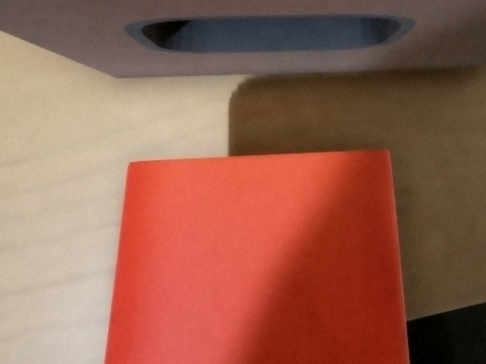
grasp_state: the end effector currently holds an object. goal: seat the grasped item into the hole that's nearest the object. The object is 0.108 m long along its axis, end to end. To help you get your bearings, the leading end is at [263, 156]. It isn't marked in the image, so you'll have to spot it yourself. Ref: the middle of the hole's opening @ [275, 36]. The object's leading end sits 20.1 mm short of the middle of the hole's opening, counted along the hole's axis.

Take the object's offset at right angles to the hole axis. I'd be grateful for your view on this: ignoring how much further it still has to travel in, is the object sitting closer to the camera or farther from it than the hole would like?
farther
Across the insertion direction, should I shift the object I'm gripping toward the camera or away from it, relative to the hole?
I should shift it toward the camera.
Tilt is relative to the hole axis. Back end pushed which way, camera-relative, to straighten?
Away from the camera.
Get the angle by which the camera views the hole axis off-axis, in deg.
76°
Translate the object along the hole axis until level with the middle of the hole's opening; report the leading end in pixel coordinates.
[262, 38]
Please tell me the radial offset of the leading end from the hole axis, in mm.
2.6 mm
